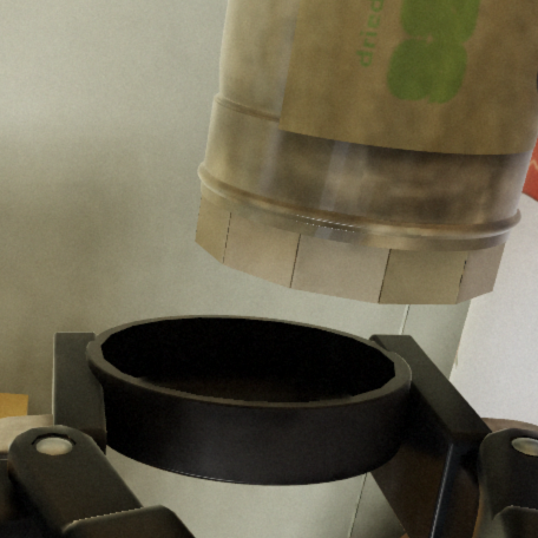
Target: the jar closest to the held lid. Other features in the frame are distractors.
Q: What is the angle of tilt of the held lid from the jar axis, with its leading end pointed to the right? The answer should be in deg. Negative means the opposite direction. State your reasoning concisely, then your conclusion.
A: Leading end at (244, 354)
10 mm back along its center line: (240, 413)
If it were straight, that would be at (235, 410)
The difference has a component of 5.7 px to the right
At about 6.29 px/mm, that's 5.7 / 6.29 = 0.9 mm
Its tail end leans asin(0.9 / 10) = 5° that way, so its leading end points to the left
Answer: -5
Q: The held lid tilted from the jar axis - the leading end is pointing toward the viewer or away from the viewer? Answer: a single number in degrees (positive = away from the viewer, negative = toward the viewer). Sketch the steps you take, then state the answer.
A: Leading end at (244, 354)
10 mm back along its center line: (240, 413)
If it were straight, that would be at (235, 410)
The difference has a component of 2.0 px toward the viewer
At about 2.56 px/mm, that's 2.0 / 2.56 = 0.8 mm
Its tail end leans asin(0.8 / 10) = 5° that way, so its leading end points away from the viewer
Answer: 5
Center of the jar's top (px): (340, 255)
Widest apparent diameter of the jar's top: 299 px
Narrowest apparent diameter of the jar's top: 74 px
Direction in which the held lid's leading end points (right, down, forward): [0.02, -0.96, -0.29]
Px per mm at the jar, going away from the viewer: 1.7
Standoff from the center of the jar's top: 17.3 mm
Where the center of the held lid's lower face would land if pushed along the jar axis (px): (263, 248)
